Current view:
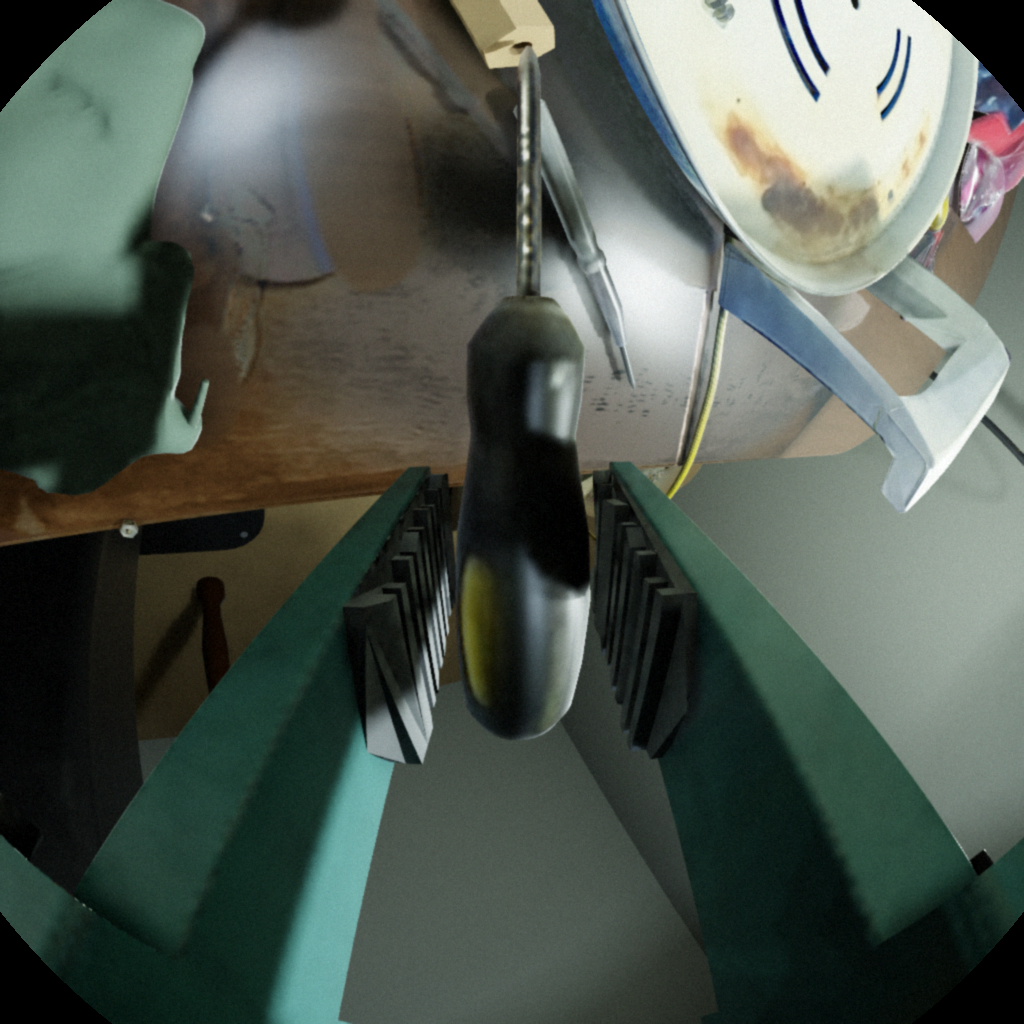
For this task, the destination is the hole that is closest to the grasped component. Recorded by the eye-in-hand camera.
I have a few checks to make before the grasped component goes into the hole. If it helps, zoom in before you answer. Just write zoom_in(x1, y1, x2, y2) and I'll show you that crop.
zoom_in(440, 0, 660, 220)
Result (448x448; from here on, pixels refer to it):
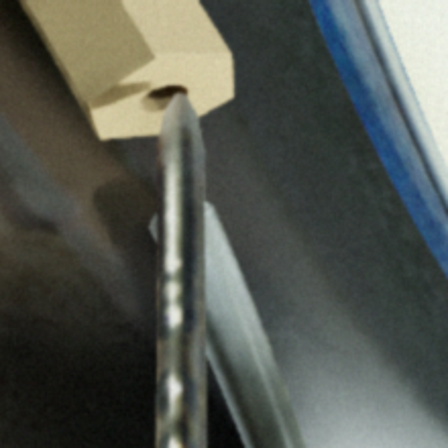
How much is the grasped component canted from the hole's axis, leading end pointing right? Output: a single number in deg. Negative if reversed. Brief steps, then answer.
Leading end at [180, 96]
30 mm back along its center line: [176, 352]
If it were straight, that would be at [307, 347]
The difference has a component of 118.8 px left
At about 11.43 px/mm, that's 118.8 / 11.43 = 10.4 mm
Its rear end leans asin(10.4 / 30) = 20° that way, so its leading end points right
So: +20
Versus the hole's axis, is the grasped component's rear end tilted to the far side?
No
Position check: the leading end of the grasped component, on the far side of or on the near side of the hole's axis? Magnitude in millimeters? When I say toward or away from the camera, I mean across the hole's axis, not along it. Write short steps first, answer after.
Leading end at [180, 96], hole at [163, 98]
Gap along the axis ≈ 2.6 mm
Pushed straight in, it lands at [169, 78]
Its miss has a component of 17.2 px to the near side
Scale that way ≈ 4.82 px/mm
Offset = 17.2 / 4.82 = 3.6 mm
So: Near side, 3.6 mm
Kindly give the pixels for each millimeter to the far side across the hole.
4.7
